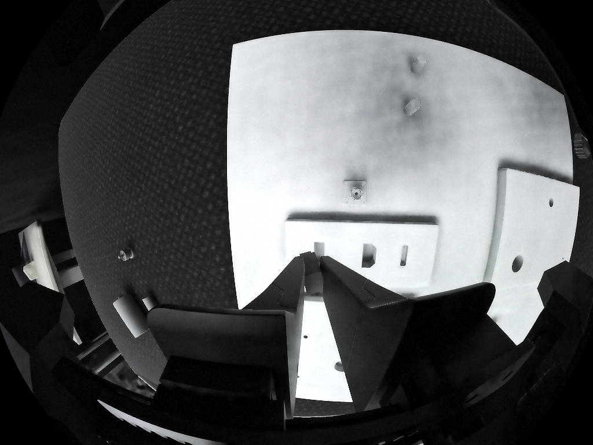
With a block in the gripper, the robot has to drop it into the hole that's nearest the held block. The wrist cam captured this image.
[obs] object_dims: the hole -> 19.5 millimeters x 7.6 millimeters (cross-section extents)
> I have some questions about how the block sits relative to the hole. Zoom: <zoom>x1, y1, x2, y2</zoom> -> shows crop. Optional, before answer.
<zoom>260, 200, 370, 310</zoom>
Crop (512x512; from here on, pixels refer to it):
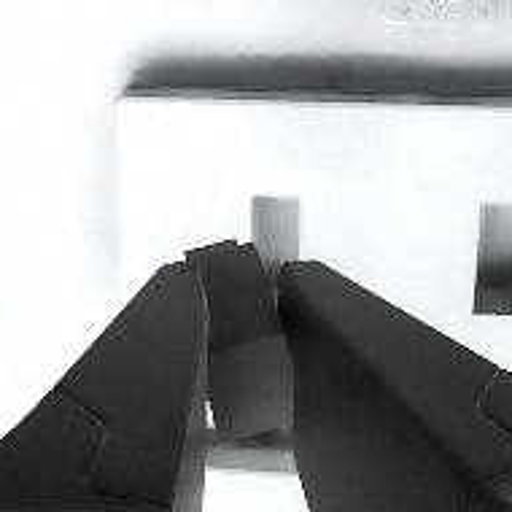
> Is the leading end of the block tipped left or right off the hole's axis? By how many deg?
11 deg left
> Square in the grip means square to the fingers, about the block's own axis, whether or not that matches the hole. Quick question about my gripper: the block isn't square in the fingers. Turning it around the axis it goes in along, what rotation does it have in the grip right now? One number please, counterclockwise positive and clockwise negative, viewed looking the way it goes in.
14°
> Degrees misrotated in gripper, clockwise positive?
-14°
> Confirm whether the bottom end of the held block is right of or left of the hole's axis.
left
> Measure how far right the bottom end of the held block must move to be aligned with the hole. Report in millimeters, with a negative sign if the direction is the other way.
3.9
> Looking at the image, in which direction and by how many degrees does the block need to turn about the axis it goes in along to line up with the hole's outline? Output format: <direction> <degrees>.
clockwise 15
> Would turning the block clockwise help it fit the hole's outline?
Yes.
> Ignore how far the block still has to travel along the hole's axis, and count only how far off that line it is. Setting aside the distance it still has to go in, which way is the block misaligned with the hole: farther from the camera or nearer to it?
Nearer
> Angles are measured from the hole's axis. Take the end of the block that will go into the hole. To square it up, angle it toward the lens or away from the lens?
Toward the lens
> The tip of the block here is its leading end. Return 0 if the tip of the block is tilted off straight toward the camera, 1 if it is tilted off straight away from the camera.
1
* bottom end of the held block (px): (227, 314)
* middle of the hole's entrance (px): (274, 255)
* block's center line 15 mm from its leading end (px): (240, 354)
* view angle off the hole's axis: 20 deg
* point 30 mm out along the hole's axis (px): (254, 330)
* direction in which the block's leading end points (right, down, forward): [-0.04, -0.09, 1.00]
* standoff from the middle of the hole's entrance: 36.2 mm
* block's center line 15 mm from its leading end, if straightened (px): (209, 366)
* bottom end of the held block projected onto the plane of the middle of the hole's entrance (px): (258, 226)
